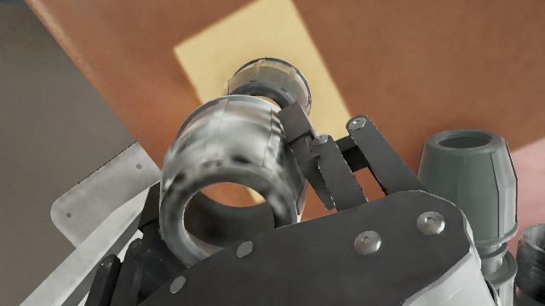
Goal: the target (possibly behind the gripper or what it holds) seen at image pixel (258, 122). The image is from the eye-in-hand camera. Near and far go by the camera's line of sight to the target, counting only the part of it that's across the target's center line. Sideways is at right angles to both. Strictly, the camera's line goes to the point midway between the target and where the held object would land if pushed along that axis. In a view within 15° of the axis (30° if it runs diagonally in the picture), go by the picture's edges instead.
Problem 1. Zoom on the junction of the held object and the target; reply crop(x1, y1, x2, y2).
crop(80, 36, 350, 306)
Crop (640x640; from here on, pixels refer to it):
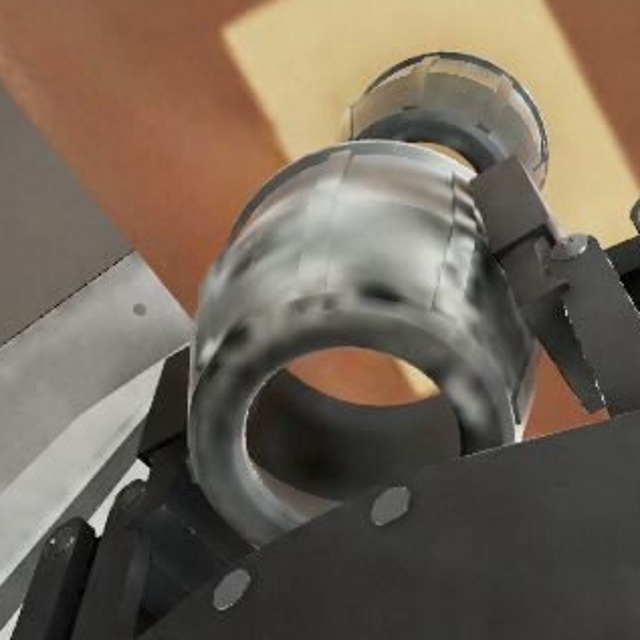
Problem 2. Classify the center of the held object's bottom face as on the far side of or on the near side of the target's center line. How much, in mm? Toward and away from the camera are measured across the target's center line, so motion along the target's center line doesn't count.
5.6 mm to the far side
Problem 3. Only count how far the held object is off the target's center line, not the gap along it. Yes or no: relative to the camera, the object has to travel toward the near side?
Yes
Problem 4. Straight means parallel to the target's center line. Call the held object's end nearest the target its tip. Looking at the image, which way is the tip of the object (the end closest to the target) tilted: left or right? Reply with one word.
left
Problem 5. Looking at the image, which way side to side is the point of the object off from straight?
Left
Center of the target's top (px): (422, 205)
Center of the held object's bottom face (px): (379, 290)
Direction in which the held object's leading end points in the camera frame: [-0.02, -0.36, 0.93]
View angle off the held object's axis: 22°
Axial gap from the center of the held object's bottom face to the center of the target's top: 31.7 mm
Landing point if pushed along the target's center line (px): (407, 230)
